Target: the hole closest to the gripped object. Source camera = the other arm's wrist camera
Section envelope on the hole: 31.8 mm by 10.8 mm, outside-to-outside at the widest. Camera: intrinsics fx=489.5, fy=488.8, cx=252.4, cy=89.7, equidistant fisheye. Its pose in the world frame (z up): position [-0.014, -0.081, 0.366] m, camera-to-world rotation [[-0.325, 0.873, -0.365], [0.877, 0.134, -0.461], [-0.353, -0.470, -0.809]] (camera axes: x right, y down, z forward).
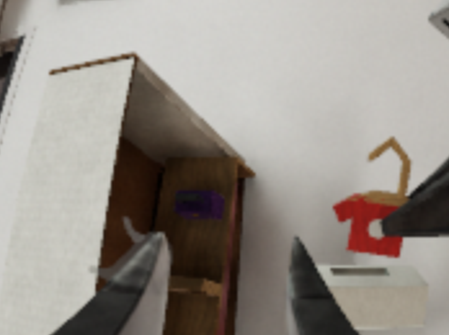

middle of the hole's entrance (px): (359, 271)
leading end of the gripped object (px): (372, 252)
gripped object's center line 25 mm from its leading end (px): (381, 207)
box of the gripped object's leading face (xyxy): [346, 246, 399, 258]
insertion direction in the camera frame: [-0.04, 1.00, 0.00]
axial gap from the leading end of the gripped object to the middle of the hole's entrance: 14 mm
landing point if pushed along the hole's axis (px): (370, 276)
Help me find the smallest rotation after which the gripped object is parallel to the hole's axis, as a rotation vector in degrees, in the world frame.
[2, 2, 4]
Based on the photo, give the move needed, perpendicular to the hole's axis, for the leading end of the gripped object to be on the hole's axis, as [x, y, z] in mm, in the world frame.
[-1.8, -7.3, -4.9]
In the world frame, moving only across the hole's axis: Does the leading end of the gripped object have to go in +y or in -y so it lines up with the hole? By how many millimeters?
7 mm -y
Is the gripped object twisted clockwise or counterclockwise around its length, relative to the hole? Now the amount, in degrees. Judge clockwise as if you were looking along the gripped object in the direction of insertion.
11.6 degrees clockwise
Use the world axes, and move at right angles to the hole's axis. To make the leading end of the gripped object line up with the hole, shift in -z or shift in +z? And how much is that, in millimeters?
Unclear from this view: somewhere between 18 mm -z and 1 mm -z. A closer look or another angle would help.
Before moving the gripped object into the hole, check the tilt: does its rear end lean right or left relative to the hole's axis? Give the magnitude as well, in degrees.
4.8 degrees right
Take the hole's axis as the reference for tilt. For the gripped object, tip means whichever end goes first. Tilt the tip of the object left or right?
Right
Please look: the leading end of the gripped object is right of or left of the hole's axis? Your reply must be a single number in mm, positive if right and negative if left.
6
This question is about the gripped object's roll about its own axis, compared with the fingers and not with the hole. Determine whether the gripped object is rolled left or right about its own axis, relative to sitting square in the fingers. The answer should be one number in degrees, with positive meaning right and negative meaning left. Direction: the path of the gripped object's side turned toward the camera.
-1.4
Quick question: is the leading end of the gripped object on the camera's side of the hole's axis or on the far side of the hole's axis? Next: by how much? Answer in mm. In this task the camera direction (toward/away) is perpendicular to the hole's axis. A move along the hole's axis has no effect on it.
Unclear from this view: probably between 21 mm to the camera's side and 4 mm to the camera's side. I'd look again from closer, or from another side.
